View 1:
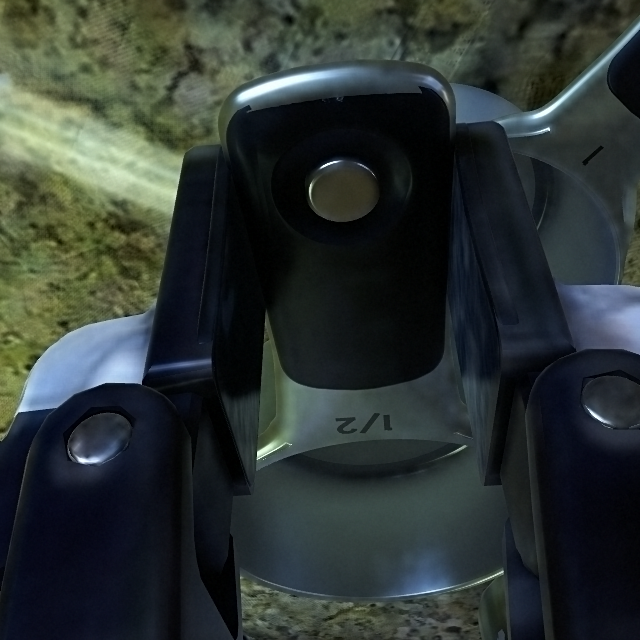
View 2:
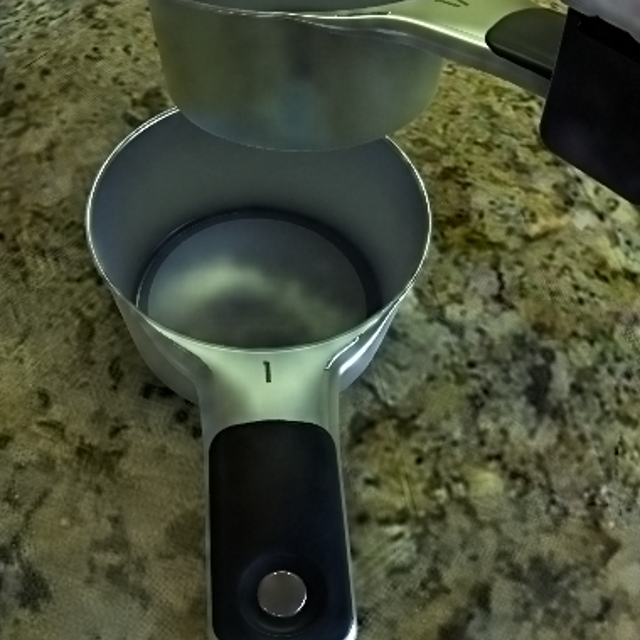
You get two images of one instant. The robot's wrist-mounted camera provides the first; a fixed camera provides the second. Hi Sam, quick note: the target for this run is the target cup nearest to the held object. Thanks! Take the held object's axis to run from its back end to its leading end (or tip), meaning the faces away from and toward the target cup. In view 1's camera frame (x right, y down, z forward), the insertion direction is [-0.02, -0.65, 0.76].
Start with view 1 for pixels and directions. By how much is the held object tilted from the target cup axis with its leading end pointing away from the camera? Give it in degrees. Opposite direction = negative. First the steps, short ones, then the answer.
Leading end at [370, 400]
30 mm back along its center line: [379, 515]
If it were straight, that would be at [380, 506]
The difference has a component of 9.3 px away from the camera
At about 2.82 px/mm, that's 9.3 / 2.82 = 3.3 mm
Its back end leans asin(3.3 / 30) = 6° that way, so its leading end points toward the camera
=> -6
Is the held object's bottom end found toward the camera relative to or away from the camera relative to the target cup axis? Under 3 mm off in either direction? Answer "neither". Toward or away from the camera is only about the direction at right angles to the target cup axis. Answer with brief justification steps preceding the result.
View 1: leading end at [370, 400], target cup at [447, 299]
View 2: leading end at [302, 73], target cup at [259, 199]
Let g be the gap along the axis, d the offset away from view 1's camera, and s the offset to the right in view 1
s ≈ -22.6 mm
In view 1 it looks 18.9 mm out along the axis: 0.65 g + 0.76 d + 0.07 s = 18.9
In view 2 it looks 9.7 mm across the axis (right is positive): -0.74 d - 0.67 s = 9.7
Solving: g = 22.9 mm, d = 7.4 mm
=> away
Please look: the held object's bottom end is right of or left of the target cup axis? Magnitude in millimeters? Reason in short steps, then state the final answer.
Leading end at [370, 400], target cup at [447, 299]
Gap along the axis ≈ 22.9 mm
Pushed straight in, it lands at [363, 335]
Its miss has a component of 88.2 px left
Scale that way ≈ 3.9 px/mm
Offset = 88.2 / 3.9 = 22.6 mm
=> 22.6 mm left
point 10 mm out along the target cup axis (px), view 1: [453, 325]
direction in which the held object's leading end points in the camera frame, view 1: [-0.02, -0.73, 0.68]
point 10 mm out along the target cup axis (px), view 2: [260, 170]
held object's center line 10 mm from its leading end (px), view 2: [302, 38]
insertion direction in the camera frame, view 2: [-0.05, 0.61, 0.79]
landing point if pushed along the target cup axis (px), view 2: [297, 141]
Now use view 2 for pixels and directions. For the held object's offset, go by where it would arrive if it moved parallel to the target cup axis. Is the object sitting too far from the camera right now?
Yes
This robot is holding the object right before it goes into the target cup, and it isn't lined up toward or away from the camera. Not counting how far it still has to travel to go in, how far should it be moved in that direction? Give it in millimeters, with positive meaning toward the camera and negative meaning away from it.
+22.1 mm
